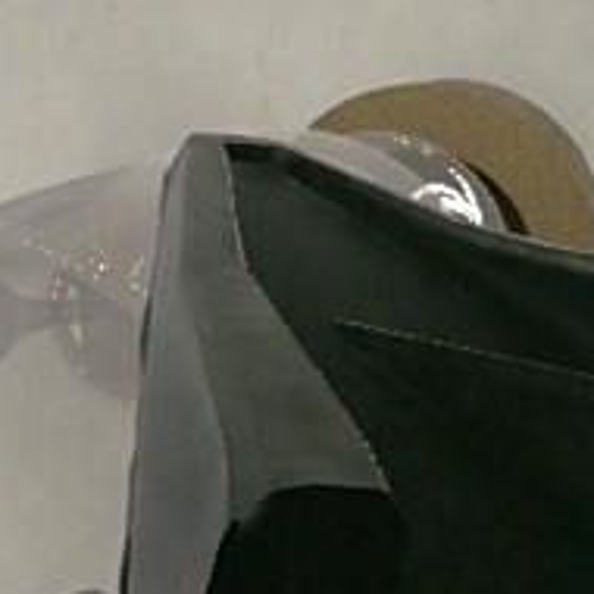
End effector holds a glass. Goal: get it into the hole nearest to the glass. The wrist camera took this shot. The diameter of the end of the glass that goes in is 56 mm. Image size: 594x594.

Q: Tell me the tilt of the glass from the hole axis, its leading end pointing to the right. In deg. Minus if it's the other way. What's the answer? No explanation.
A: +1
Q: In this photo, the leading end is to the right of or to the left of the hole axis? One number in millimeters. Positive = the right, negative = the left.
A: -1.5
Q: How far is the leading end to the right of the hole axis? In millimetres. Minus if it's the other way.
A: -1.5
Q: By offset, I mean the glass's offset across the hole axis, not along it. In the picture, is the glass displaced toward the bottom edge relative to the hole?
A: No
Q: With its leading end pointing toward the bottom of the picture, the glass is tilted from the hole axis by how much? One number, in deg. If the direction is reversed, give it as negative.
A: -1
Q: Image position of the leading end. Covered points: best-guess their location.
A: (385, 258)
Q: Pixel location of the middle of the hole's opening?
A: (418, 264)
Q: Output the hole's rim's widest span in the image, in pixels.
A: 229 px
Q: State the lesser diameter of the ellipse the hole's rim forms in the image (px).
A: 214 px
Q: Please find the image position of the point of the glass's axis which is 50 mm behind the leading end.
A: (292, 336)
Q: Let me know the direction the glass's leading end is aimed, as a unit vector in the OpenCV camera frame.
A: [0.27, -0.30, 0.91]
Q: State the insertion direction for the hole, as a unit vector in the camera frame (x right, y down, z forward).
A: [0.25, -0.29, 0.92]
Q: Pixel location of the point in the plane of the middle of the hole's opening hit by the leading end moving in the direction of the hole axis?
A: (413, 234)
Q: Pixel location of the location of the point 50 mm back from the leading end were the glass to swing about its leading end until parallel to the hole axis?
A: (297, 333)
